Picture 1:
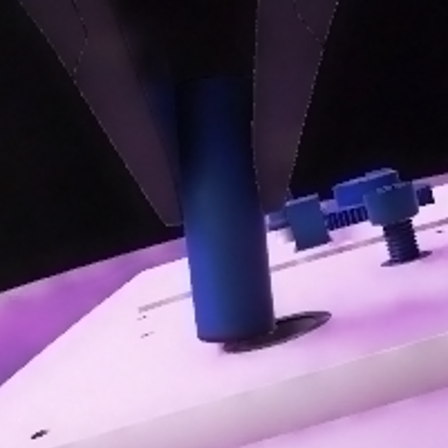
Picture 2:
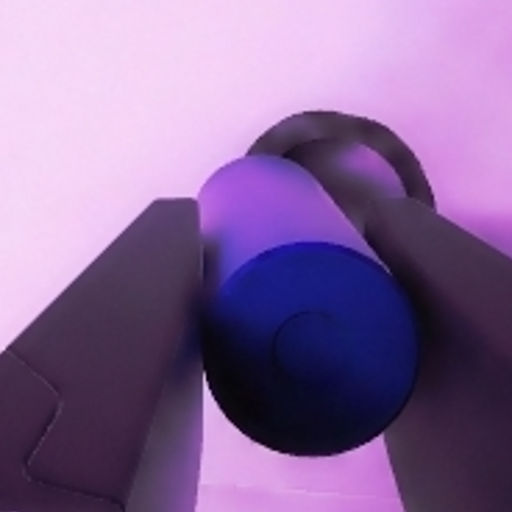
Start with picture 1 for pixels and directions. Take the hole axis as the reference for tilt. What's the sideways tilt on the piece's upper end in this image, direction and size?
Right, 11°
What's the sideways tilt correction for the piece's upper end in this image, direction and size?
Left, 11°
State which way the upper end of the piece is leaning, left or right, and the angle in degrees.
Right, 11 degrees
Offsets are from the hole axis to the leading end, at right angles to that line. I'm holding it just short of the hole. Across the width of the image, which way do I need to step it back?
To the right.
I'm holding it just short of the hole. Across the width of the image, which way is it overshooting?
To the left.
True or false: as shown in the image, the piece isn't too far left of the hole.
False
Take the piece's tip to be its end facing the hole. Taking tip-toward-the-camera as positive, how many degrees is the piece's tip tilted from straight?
2 degrees
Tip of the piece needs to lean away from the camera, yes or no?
Yes
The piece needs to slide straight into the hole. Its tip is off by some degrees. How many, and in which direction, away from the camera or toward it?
2 degrees, toward the camera.
